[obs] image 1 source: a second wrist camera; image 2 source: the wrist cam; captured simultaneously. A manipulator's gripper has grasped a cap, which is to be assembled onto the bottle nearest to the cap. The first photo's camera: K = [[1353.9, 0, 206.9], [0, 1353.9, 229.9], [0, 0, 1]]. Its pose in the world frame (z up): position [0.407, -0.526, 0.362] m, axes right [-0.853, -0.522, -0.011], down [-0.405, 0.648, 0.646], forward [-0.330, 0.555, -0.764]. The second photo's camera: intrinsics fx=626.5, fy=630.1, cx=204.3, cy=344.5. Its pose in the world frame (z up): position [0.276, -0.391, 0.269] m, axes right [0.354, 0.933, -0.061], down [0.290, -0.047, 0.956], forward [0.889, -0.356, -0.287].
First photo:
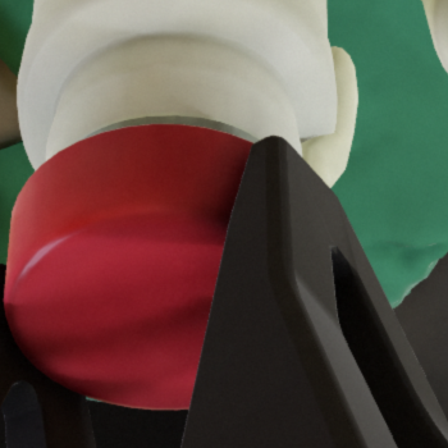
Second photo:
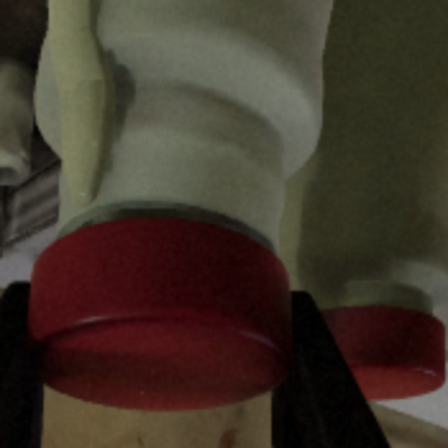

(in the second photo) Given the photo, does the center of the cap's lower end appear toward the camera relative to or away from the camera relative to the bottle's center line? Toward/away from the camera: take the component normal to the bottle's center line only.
away
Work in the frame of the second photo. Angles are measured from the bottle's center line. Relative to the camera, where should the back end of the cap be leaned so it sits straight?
Away from the camera
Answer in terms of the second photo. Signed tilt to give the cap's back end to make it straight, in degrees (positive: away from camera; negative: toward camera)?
+7°
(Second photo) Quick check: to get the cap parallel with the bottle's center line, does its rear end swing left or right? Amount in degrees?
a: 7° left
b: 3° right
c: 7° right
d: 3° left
d
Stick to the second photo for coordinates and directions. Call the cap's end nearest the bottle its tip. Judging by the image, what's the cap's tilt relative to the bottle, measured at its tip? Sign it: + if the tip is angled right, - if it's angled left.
-3°
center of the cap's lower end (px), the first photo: [166, 236]
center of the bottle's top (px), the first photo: [177, 220]
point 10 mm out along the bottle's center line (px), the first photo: [174, 273]
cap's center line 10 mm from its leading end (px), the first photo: [165, 298]
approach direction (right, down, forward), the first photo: [0.01, -0.65, 0.76]
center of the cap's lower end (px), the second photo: [162, 290]
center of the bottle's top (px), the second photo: [163, 257]
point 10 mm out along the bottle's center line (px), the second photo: [157, 320]
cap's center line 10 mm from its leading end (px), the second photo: [160, 351]
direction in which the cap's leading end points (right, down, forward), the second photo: [0.00, -0.92, 0.39]
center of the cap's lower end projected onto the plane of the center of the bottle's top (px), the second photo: [164, 262]
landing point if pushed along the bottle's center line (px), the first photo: [167, 212]
